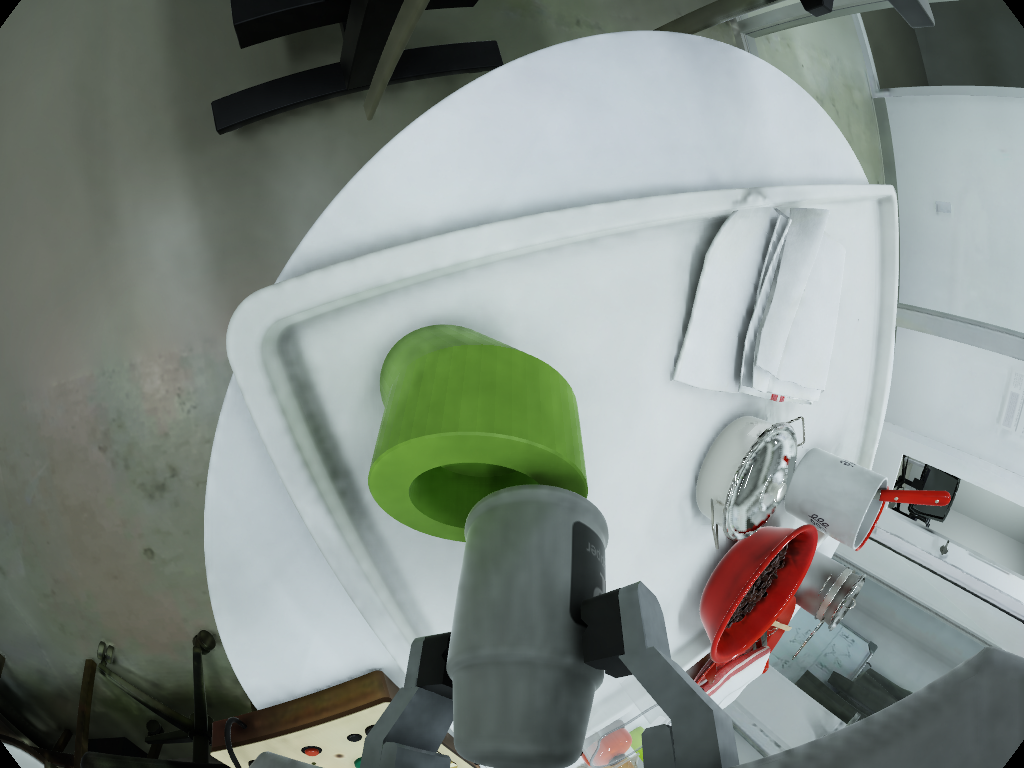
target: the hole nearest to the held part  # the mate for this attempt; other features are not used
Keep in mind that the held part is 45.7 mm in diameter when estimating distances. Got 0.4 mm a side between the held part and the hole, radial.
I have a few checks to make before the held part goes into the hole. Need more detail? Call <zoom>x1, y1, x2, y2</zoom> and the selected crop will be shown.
<zoom>190, 238, 720, 768</zoom>
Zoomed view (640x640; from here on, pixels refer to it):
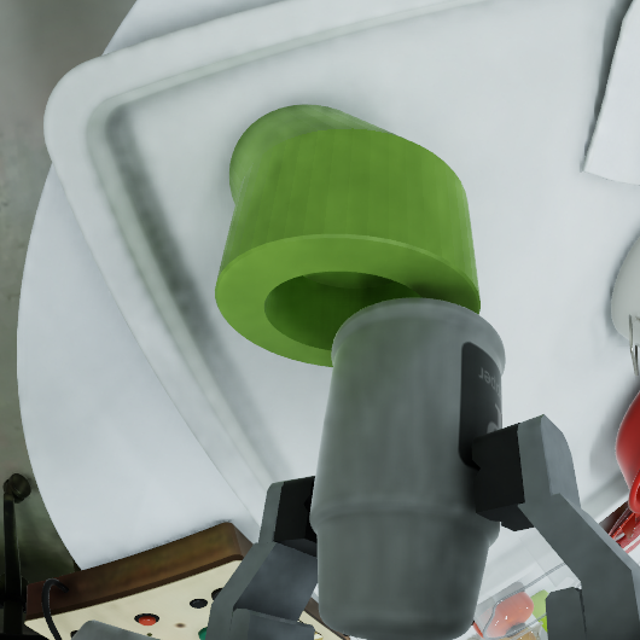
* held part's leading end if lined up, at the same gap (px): (344, 359)
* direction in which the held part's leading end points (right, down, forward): [0.10, -0.49, 0.87]
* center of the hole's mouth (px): (346, 317)
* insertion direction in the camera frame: [0.00, -0.71, 0.70]
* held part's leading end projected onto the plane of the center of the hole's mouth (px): (417, 315)
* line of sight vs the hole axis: 61°
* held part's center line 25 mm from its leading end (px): (412, 437)
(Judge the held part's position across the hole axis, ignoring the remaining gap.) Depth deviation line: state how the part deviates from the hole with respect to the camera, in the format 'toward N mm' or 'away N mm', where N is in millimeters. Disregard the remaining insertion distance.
toward 1.4 mm
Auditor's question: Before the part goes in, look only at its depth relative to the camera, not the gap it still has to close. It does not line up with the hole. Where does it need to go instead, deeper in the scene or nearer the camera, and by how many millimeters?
Deeper in the scene, 1.4 mm
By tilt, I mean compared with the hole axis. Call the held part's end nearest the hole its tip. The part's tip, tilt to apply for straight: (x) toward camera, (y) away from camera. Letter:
x
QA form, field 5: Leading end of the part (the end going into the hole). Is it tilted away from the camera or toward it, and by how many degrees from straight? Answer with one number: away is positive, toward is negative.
16°
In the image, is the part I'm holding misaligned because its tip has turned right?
Yes
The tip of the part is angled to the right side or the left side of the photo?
It is angled to the right side.
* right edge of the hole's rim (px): (429, 318)
